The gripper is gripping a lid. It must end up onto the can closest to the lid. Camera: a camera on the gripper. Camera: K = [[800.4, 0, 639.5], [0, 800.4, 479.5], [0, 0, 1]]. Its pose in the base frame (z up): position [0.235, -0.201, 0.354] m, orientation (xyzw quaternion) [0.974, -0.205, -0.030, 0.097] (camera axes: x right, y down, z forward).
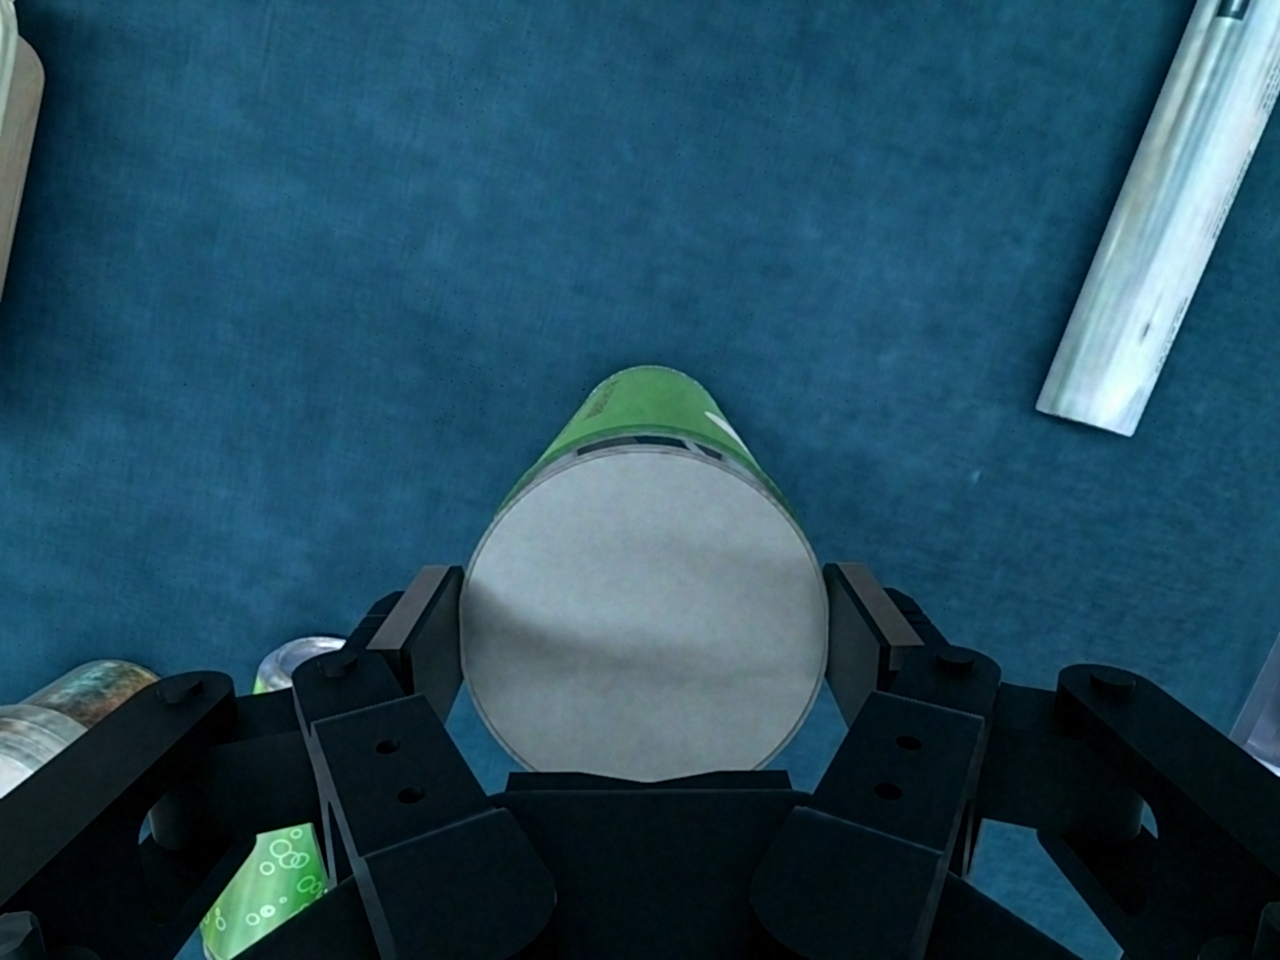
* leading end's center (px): (643, 622)
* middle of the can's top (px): (644, 595)
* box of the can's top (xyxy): [476, 427, 815, 750]
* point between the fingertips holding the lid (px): (643, 610)
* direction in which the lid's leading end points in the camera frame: [0.00, -0.12, 0.99]
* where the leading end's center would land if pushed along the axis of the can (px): (643, 613)

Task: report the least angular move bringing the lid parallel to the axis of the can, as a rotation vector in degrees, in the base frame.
[4, -3, 0]

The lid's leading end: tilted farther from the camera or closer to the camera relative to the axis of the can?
farther

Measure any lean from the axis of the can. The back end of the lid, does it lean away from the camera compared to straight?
No

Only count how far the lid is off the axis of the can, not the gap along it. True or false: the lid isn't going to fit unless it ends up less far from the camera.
True

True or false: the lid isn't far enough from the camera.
False

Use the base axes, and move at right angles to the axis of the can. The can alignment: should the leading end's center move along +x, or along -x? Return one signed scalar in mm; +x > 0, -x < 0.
+1.6

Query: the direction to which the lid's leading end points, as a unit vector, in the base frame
[-0.05, -0.06, -1.00]

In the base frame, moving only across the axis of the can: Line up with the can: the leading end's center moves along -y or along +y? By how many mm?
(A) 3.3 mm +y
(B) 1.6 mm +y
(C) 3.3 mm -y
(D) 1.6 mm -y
A
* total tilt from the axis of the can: 5°
